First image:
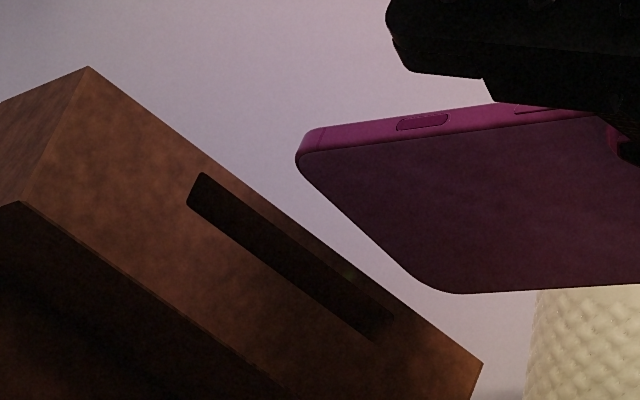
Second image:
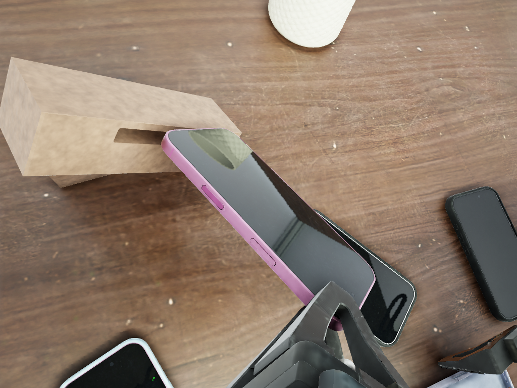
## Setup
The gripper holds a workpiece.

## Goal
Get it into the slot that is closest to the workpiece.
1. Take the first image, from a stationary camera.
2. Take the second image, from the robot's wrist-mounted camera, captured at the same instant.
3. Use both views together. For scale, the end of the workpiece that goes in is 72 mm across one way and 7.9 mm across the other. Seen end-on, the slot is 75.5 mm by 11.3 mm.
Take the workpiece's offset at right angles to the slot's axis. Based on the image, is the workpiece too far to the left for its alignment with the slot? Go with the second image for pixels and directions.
No

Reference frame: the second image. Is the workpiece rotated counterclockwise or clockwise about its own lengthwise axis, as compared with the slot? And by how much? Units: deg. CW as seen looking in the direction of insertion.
counterclockwise, 0.3°

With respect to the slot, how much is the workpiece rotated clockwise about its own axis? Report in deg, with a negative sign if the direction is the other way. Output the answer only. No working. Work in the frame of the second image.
-0.3

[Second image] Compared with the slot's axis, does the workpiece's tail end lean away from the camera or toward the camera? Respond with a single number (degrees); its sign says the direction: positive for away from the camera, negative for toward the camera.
7.4

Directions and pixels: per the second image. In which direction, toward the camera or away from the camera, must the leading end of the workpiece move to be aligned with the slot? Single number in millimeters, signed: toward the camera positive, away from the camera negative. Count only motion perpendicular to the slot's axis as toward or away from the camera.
-4

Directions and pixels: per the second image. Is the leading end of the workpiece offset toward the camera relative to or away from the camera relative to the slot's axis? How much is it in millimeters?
toward, 4 mm

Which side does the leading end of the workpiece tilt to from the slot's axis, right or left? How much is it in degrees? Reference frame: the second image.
left, 5.2°
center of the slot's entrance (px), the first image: (293, 261)
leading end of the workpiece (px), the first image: (361, 217)
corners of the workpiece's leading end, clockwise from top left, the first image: (301, 145), (427, 262), (418, 285), (291, 168)
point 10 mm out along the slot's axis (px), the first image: (314, 256)
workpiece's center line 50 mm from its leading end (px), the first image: (496, 203)
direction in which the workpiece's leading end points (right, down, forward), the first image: [-0.70, 0.08, 0.71]
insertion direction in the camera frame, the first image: [-0.59, 0.17, 0.79]
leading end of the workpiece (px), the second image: (195, 132)
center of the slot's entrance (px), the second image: (167, 138)
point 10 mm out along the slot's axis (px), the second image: (174, 148)
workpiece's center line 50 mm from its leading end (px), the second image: (245, 183)
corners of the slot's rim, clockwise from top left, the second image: (119, 127), (210, 135), (203, 146), (112, 142)
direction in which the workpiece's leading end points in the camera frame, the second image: [-0.68, -0.69, 0.25]
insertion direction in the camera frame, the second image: [-0.59, -0.71, 0.38]
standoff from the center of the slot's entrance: 13 mm
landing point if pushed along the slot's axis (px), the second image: (185, 119)
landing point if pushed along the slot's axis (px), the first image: (333, 224)
